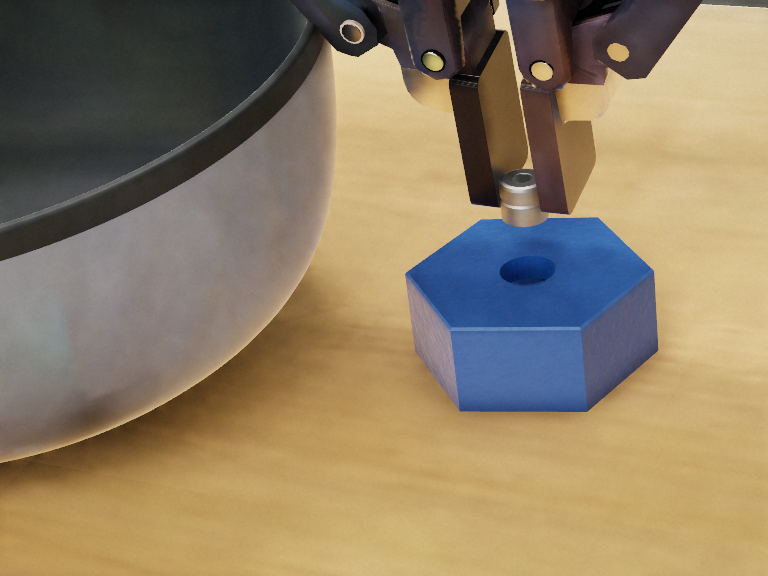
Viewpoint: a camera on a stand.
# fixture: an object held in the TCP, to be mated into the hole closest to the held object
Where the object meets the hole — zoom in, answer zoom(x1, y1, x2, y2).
zoom(440, 130, 600, 290)
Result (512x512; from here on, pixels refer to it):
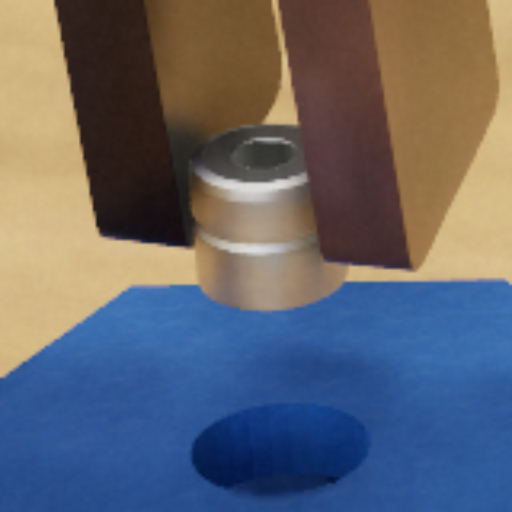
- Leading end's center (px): (273, 276)
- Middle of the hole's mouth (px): (280, 448)
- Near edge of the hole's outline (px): (284, 494)
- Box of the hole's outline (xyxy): [190, 403, 370, 494]
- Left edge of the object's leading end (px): (196, 283)
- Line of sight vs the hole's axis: 60°
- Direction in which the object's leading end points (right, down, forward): [0.10, 0.86, 0.50]
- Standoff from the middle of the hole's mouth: 12.5 mm
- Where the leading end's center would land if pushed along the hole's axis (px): (287, 425)
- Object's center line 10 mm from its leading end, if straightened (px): (262, 155)
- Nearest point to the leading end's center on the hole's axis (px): (266, 299)

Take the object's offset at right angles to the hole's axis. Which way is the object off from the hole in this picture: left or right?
right

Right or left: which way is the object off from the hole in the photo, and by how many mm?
Right, 0.6 mm

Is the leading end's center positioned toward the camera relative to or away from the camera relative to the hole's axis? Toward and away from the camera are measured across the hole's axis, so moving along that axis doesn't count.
Away

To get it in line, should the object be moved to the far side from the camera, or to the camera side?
To the camera side, 3.3 mm.

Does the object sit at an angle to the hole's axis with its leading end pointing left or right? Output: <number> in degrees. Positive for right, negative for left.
-1

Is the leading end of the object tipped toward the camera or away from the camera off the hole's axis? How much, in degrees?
0°
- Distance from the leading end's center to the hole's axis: 3.4 mm
